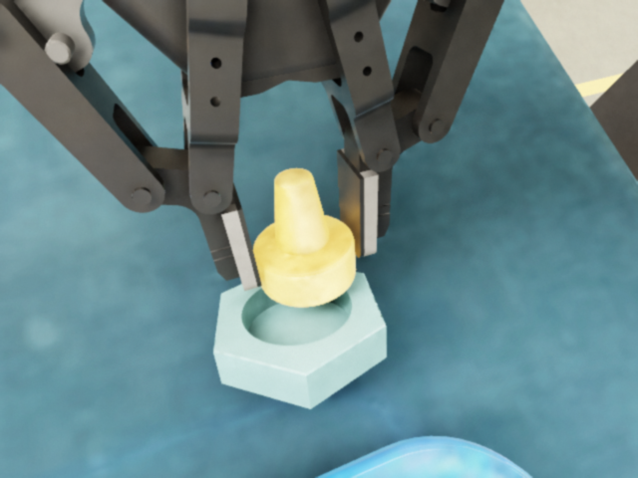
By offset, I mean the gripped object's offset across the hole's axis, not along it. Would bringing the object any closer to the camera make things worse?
No

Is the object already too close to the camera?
No

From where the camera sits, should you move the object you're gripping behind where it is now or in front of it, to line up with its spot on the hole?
In front

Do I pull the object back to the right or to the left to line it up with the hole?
left

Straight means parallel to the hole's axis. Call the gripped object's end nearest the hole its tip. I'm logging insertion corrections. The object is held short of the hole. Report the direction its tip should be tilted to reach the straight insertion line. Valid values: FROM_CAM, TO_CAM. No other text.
TO_CAM

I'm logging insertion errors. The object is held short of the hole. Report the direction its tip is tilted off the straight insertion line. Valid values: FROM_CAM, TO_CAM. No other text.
FROM_CAM

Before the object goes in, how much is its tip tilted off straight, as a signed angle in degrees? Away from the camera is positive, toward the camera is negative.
+9°

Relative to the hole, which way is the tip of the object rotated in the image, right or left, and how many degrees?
Right, 2 degrees
